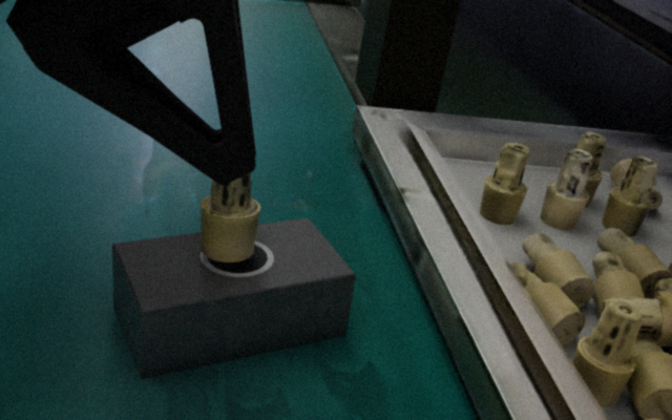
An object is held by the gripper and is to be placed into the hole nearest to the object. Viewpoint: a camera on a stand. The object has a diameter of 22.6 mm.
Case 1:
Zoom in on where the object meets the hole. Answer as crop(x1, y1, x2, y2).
crop(150, 150, 300, 300)
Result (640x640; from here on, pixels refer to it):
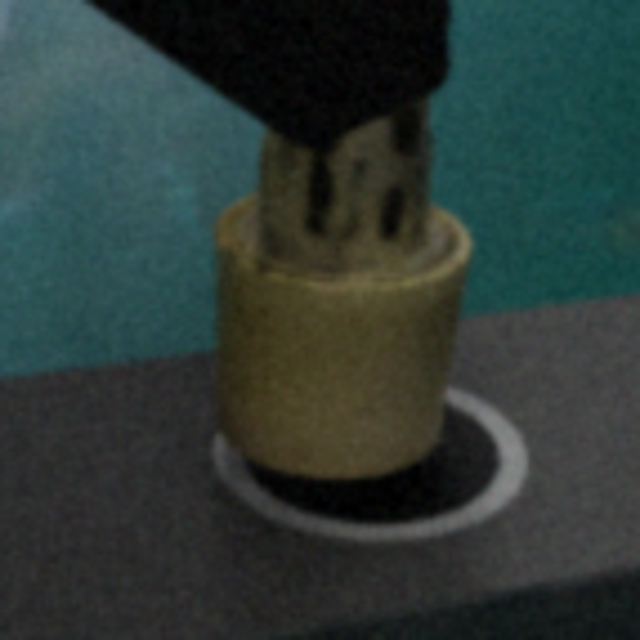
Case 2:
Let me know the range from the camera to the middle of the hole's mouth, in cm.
30.2 cm
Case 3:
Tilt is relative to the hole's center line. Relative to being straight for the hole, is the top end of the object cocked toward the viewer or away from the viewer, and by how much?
Away from the viewer, 5°
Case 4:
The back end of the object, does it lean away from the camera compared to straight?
Yes
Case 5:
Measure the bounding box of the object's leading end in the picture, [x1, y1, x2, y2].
[216, 379, 440, 481]
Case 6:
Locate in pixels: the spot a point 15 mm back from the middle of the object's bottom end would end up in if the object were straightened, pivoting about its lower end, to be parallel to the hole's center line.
(338,286)
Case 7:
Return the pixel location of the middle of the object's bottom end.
(329,429)
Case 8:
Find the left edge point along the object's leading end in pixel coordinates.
(216,421)
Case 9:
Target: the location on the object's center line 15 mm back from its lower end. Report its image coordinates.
(340,279)
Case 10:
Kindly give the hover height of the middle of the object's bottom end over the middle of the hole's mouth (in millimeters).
2.2
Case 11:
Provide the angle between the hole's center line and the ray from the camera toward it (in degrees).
57
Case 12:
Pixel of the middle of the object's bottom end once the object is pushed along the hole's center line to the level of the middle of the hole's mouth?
(327,449)
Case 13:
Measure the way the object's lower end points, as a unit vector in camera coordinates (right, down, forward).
[-0.12, 0.91, 0.40]
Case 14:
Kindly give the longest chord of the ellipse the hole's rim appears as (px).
257
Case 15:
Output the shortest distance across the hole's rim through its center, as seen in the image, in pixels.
137
